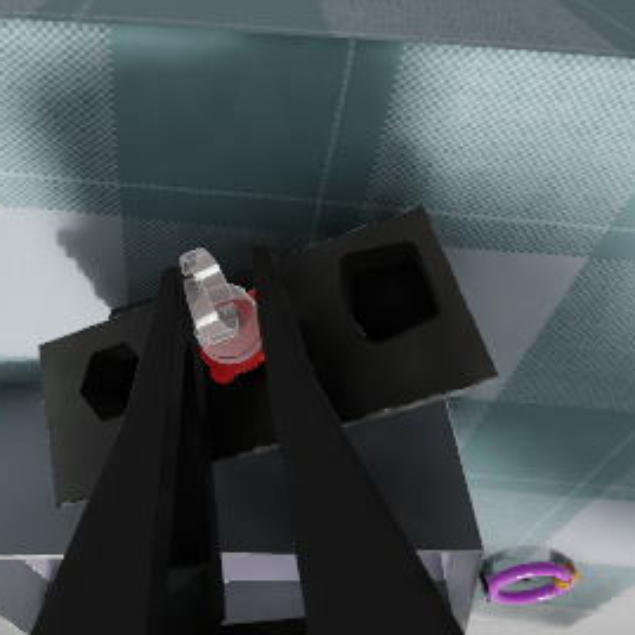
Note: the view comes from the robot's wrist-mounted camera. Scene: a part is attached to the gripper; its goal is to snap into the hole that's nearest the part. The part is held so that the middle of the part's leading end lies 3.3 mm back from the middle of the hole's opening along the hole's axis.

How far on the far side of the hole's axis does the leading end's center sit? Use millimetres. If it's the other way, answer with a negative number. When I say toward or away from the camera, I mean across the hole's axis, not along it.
0
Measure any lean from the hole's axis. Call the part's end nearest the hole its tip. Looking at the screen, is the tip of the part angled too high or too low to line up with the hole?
Too low
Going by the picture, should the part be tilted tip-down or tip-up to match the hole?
tip-up
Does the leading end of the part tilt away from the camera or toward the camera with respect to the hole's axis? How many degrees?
5.9° toward
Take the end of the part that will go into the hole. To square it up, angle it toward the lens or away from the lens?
Away from the lens
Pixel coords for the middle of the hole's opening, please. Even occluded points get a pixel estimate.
(242, 337)
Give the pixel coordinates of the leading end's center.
(238, 335)
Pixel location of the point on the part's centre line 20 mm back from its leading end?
(211, 299)
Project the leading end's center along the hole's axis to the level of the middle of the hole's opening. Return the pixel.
(243, 337)
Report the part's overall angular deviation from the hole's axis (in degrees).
15.0
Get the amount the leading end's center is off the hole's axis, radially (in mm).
0
